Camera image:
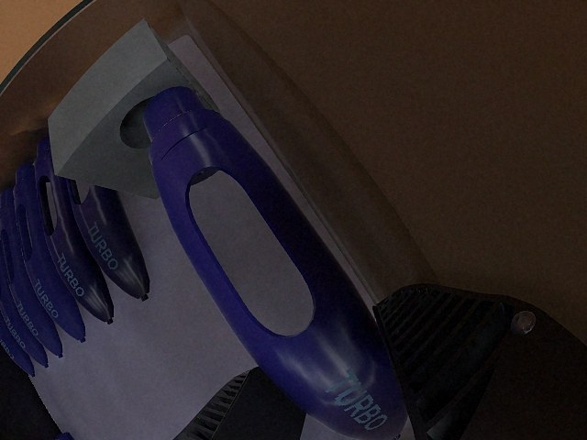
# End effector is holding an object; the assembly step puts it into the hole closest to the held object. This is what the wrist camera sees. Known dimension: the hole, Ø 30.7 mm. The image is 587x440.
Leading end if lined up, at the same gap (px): (155, 127)
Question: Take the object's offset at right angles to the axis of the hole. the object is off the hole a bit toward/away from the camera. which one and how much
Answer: toward, 5.8 mm
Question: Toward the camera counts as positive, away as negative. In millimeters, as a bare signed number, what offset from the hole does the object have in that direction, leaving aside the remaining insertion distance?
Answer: 5.8
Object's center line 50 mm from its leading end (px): (227, 207)
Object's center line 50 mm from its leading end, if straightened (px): (227, 208)
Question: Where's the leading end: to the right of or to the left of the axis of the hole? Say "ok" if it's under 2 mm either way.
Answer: Right
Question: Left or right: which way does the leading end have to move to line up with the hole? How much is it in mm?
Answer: Left, 9.0 mm
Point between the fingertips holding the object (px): (335, 354)
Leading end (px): (170, 109)
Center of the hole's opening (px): (153, 123)
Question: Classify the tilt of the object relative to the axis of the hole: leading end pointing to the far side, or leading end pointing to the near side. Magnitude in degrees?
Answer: Far side, 1°
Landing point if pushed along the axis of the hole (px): (168, 105)
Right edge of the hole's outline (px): (184, 106)
